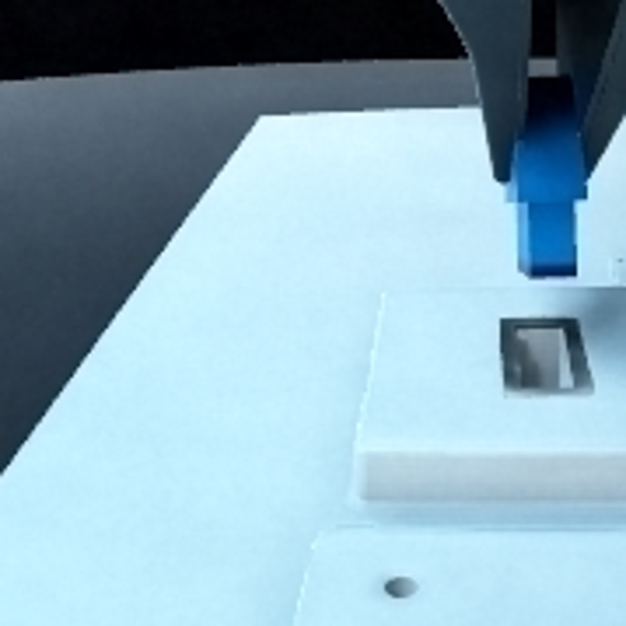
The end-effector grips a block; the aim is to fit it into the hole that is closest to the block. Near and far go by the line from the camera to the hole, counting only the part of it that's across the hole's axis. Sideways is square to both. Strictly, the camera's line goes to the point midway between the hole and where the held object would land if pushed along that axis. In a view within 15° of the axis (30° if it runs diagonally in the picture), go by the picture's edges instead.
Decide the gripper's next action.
Tilt the block's top 19 degrees towards the camera, pivoting on its lower end. Roll it 3 degrees clockwise, as seen from its top. Shift the block 2 mm towards the camera. Then push it straight in.
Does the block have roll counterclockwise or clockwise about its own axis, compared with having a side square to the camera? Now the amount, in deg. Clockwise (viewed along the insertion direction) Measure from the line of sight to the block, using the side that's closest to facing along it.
7 degrees counterclockwise
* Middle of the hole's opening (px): (543, 353)
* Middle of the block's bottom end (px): (545, 273)
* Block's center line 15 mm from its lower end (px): (542, 164)
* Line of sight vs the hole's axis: 63 degrees
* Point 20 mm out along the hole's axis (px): (545, 219)
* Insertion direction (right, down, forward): [0.13, 0.91, 0.40]
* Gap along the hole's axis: 11 mm
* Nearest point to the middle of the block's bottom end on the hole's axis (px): (545, 279)
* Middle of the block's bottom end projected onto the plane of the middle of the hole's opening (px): (543, 347)
